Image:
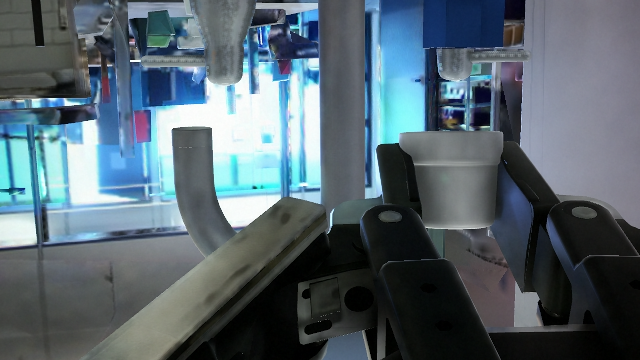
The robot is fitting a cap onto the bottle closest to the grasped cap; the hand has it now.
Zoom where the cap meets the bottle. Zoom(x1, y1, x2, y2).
zoom(330, 0, 610, 280)
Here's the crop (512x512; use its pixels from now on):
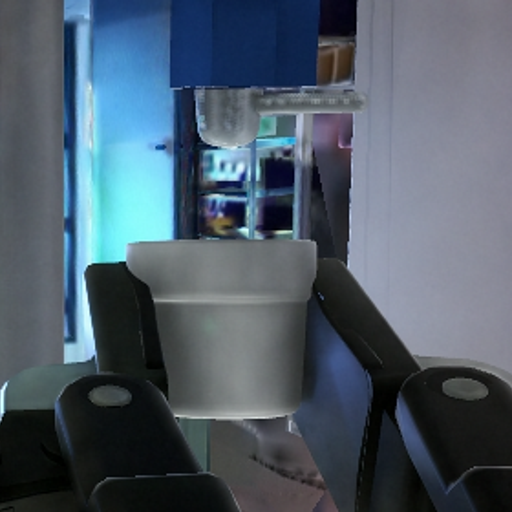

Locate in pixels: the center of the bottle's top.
(241, 88)

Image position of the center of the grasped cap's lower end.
(219, 242)

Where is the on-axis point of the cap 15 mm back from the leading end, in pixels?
(219, 352)

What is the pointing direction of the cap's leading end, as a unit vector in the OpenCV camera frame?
[0.00, -1.00, -0.03]

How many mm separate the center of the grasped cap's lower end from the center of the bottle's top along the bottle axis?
20.5 mm

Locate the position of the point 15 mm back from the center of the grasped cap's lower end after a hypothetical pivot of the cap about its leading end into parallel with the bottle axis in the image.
(217, 351)

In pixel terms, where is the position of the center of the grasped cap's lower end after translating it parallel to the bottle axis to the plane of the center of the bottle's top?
(222, 88)

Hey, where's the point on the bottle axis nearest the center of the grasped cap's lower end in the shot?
(238, 240)

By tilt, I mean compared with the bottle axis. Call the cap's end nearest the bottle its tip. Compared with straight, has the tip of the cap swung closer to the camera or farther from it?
farther

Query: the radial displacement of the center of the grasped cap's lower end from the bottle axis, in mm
3.4 mm
